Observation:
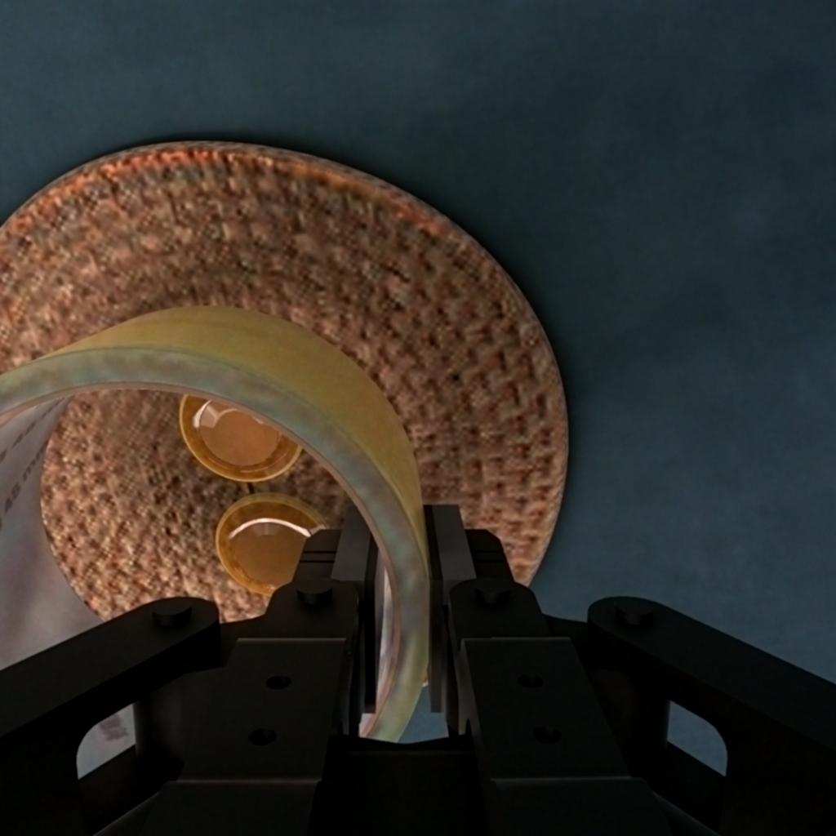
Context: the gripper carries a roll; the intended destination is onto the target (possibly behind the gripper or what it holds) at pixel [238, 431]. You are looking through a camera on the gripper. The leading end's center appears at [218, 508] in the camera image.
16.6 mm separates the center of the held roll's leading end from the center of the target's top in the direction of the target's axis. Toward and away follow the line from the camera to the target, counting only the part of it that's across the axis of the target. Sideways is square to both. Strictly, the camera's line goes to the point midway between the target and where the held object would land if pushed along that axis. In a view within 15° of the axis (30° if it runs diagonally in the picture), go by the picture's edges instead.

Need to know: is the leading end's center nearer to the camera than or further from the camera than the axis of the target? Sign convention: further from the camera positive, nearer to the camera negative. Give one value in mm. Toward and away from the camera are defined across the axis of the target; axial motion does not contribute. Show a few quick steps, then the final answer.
Leading end at [218, 508], target at [238, 431]
Gap along the axis ≈ 16.6 mm
Pushed straight on, it lands at [240, 472]
Its miss has a component of 34.9 px further from the camera
Scale that way ≈ 3.64 px/mm
Offset = 34.9 / 3.64 = 9.6 mm
Answer: 9.6
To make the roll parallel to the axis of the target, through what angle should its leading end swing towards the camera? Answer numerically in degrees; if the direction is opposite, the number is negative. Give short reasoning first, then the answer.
If it were straight, the roll would be seen about 36° from end-on
It's seen about 24° from end-on
Its back end leans 36 - 24 = 12° nearer to the camera, so its leading end points further from the camera
Answer: 12
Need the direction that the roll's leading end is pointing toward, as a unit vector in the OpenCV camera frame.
[-0.03, -0.25, 0.97]
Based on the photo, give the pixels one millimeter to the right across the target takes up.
4.4
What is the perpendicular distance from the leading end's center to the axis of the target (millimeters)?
11.0
